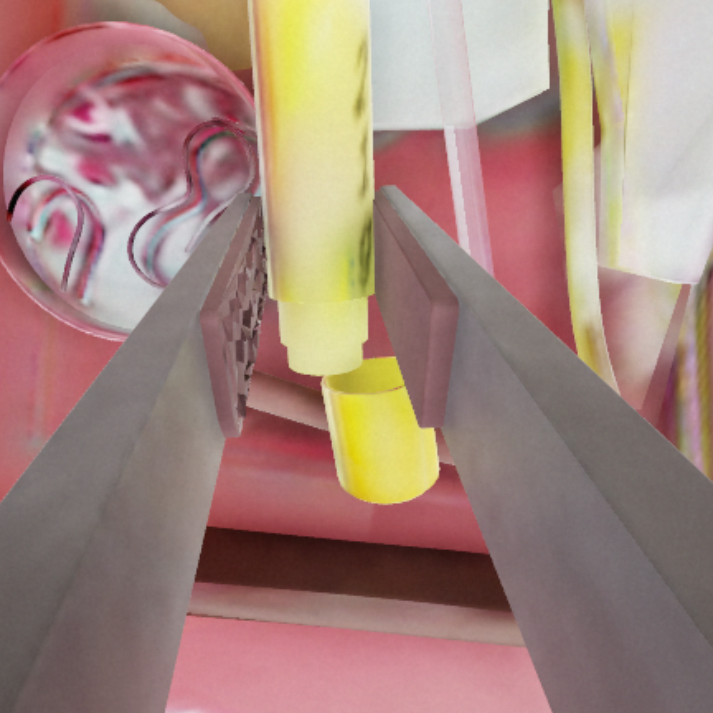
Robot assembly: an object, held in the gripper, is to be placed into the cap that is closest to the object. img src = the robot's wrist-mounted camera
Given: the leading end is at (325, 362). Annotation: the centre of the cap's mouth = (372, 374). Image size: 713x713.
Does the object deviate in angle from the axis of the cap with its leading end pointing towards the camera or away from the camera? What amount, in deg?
0.8° away
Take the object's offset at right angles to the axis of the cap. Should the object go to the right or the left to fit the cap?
It should go to the right.
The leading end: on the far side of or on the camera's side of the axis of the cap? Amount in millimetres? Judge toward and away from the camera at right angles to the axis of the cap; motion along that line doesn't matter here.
0.8 mm to the far side
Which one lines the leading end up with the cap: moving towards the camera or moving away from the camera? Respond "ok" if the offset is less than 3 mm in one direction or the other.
ok
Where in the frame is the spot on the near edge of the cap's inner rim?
(378, 392)
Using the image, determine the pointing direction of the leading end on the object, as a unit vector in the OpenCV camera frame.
[0.05, 0.98, 0.19]
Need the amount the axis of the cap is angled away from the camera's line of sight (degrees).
69.3
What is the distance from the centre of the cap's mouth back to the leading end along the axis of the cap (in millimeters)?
4.5
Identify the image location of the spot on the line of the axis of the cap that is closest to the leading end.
(369, 356)
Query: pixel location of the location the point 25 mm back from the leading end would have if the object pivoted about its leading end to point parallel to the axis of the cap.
(306, 255)
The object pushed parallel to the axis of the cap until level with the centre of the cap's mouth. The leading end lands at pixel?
(328, 380)
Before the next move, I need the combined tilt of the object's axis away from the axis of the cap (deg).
7.1
